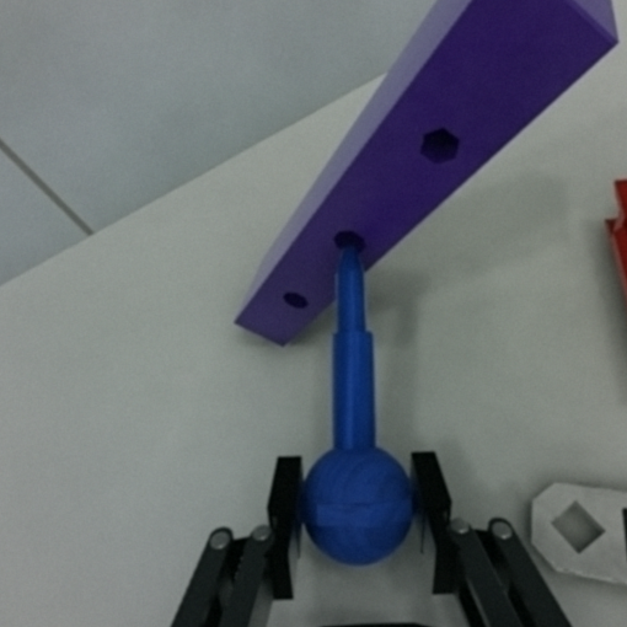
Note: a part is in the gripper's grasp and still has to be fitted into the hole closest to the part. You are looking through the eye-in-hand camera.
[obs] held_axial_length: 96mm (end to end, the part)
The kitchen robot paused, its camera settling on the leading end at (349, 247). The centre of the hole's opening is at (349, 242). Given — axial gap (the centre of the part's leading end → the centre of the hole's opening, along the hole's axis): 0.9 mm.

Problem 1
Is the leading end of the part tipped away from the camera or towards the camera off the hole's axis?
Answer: towards
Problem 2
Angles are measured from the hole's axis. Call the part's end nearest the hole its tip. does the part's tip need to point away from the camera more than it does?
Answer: yes
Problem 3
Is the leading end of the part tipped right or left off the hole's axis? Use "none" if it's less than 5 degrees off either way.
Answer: left
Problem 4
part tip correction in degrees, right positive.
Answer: 19
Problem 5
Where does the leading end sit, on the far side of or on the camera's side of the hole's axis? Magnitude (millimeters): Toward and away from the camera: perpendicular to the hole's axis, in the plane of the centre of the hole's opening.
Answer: far side, 1.5 mm
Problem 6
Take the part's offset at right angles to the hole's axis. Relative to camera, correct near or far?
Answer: Near
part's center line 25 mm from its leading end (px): (351, 322)
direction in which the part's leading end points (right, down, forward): [-0.03, -0.98, 0.18]
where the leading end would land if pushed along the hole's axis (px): (350, 245)
